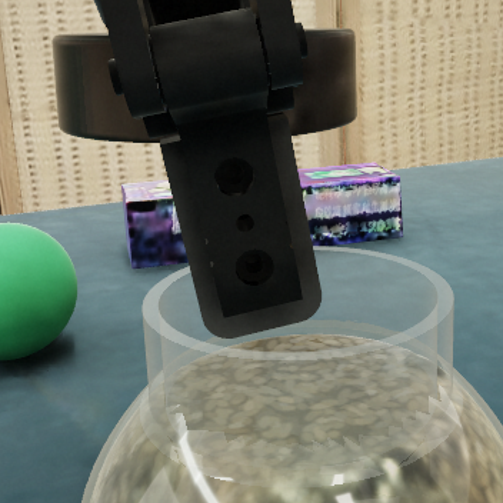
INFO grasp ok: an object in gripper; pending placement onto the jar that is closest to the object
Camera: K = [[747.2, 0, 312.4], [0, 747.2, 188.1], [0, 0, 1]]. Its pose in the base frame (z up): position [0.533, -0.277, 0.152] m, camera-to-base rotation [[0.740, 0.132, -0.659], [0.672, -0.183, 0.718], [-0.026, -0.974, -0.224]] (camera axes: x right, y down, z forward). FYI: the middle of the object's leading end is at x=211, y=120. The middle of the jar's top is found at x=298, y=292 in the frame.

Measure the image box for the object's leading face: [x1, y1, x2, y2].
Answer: [58, 104, 356, 144]
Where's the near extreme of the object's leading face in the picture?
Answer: x=204, y=143
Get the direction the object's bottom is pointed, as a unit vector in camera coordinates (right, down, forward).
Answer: [0.02, 0.98, 0.22]
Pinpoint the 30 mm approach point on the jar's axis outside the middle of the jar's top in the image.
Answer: x=293, y=142
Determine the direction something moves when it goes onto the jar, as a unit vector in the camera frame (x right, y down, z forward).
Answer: [0.03, 0.97, 0.22]
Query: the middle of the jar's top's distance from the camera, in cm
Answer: 14.9 cm
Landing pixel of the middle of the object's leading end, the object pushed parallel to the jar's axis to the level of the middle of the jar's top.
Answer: x=219, y=250
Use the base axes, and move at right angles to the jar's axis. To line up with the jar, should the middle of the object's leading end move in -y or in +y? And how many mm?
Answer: 8.1 mm -y
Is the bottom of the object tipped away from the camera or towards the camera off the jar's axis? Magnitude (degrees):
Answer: 0°
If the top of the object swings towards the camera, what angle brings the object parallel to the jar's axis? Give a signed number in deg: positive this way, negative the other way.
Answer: 0
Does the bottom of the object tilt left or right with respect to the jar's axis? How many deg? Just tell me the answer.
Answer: 0°
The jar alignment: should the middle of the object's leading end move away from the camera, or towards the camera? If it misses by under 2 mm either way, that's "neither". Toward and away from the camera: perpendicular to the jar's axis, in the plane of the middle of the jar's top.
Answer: Towards
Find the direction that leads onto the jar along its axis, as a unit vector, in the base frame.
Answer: [0.00, 0.00, -1.00]
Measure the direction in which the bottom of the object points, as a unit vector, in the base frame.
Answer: [0.00, -0.01, -1.00]
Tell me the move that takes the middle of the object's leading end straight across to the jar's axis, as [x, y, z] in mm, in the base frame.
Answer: [33.3, -8.1, 0.0]
